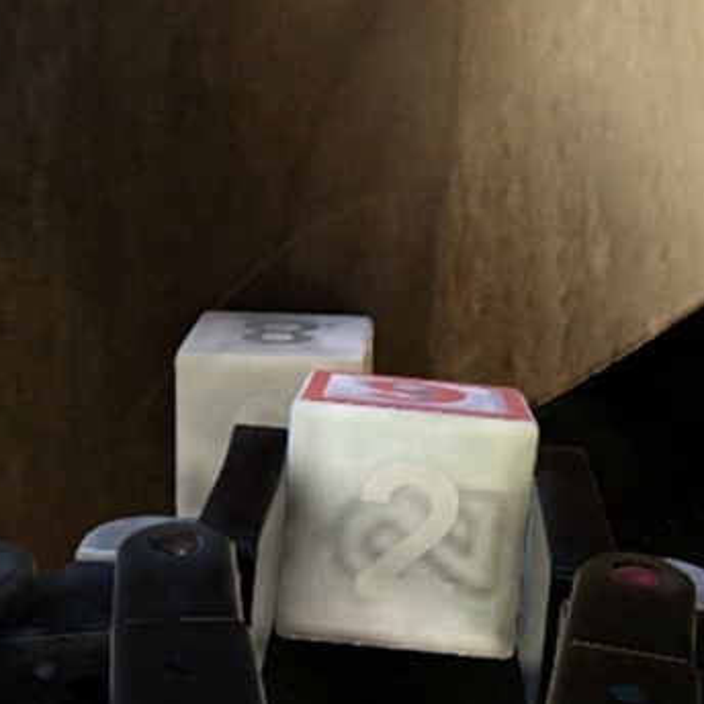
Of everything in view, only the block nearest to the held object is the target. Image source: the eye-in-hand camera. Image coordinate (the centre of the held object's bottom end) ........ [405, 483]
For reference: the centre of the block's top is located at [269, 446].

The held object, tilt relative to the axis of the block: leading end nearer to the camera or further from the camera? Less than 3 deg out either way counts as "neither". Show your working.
Leading end at [405, 483]
20 mm back along its center line: [404, 514]
If it were straight, that would be at [402, 535]
The difference has a component of 20.2 px nearer to the camera
At about 7.43 px/mm, that's 20.2 / 7.43 = 2.7 mm
Its back end leans asin(2.7 / 20) = 8° that way, so its leading end points further from the camera
So: further

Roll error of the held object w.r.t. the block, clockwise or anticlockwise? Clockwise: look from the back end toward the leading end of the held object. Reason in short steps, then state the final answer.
Across its leading end, its midline runs from [300, 473] to [511, 493]
Matched to the block, that would run from [299, 479] to [512, 487]
So it's rolled about 4° clockwise
So: clockwise

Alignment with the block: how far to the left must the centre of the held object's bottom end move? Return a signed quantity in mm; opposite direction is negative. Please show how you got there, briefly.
Leading end at [405, 483], block at [269, 446]
Gap along the axis ≈ 24.8 mm
Pushed straight on, it lands at [408, 430]
Its miss has a component of 133.5 px to the right
Scale that way ≈ 6.42 px/mm
Offset = 133.5 / 6.42 = 20.8 mm
So: 20.8

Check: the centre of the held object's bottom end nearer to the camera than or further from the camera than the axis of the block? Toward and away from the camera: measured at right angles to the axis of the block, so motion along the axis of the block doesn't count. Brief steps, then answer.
Leading end at [405, 483], block at [269, 446]
Gap along the axis ≈ 24.8 mm
Pushed straight on, it lands at [408, 430]
Its miss has a component of 43.1 px nearer to the camera
Scale that way ≈ 6.11 px/mm
Offset = 43.1 / 6.11 = 7.1 mm
So: nearer

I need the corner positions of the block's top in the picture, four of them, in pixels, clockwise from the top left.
[174, 351], [366, 358], [361, 538], [176, 531]

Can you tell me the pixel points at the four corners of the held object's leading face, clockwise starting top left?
[309, 368], [523, 388], [500, 596], [291, 576]

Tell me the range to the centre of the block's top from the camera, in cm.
23.5 cm

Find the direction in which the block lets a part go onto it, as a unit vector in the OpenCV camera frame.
[0.05, -0.28, 0.96]

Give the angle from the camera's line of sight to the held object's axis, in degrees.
11
